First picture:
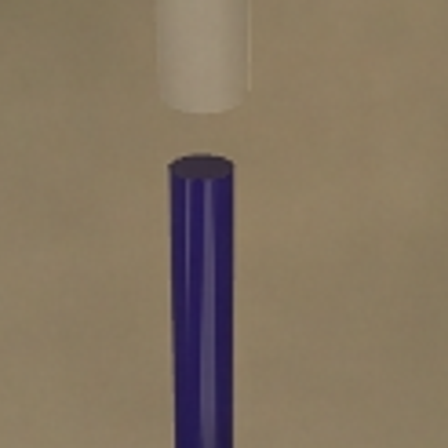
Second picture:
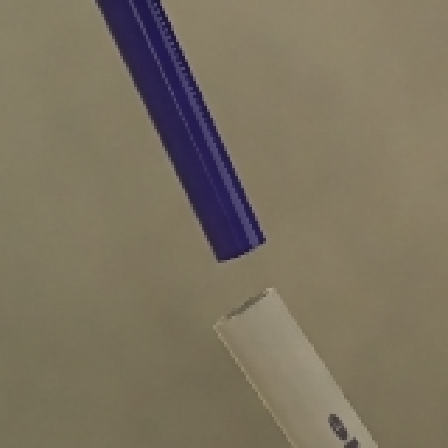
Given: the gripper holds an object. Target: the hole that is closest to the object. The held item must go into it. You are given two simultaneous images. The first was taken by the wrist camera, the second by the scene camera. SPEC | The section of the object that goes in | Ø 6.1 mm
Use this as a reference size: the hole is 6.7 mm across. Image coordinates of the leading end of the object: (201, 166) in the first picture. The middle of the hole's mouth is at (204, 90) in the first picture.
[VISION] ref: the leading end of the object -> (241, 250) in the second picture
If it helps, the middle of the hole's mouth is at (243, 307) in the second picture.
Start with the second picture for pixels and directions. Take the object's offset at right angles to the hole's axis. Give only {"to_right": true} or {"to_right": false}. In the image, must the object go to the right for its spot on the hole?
{"to_right": false}
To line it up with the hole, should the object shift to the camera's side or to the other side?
the other side
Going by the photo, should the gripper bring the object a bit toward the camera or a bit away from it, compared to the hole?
A bit away from the camera, 2.2 mm.
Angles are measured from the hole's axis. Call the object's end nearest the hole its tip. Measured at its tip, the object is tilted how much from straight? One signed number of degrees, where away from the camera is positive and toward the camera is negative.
+6°
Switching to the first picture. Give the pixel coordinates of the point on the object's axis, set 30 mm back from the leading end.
(204, 426)
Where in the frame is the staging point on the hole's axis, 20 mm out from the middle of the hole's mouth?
(207, 261)
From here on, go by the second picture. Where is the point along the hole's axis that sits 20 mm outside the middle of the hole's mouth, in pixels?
(145, 158)
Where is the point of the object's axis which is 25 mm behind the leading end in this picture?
(145, 39)
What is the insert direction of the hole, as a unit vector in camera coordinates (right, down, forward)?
[0.54, 0.83, 0.16]
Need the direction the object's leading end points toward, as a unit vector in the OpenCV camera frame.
[0.39, 0.89, 0.25]
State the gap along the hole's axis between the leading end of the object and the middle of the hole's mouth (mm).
5.7 mm
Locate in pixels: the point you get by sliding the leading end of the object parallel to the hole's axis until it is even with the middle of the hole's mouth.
(268, 292)
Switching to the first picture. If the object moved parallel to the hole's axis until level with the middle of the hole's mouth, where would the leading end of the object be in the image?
(200, 112)
